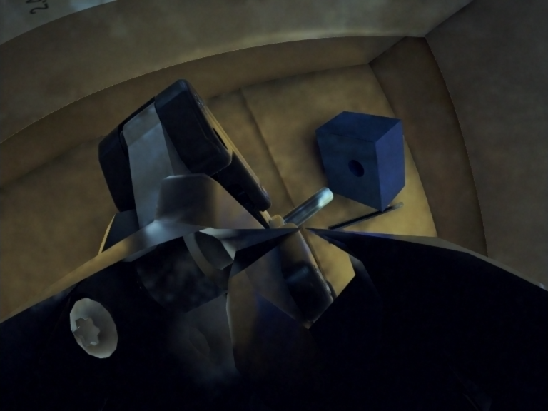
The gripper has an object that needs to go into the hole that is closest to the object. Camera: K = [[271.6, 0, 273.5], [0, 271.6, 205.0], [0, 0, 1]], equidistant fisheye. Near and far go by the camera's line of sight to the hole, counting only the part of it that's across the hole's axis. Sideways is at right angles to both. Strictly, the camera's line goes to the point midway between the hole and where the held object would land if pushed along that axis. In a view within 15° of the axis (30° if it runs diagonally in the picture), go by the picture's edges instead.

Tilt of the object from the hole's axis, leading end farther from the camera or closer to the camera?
Farther
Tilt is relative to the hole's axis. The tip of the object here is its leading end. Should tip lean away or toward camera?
toward
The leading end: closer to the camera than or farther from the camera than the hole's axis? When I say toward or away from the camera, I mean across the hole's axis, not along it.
Farther
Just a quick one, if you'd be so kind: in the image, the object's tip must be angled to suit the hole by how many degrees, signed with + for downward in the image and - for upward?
-3°
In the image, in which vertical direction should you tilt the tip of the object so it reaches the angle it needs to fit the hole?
Up
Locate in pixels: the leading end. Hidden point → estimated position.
x=327, y=193
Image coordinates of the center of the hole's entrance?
x=356, y=168
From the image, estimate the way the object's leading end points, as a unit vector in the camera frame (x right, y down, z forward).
[0.75, -0.52, 0.42]
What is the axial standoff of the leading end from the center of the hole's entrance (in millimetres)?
30.5 mm
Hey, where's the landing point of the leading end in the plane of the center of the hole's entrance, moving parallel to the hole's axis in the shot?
x=354, y=169
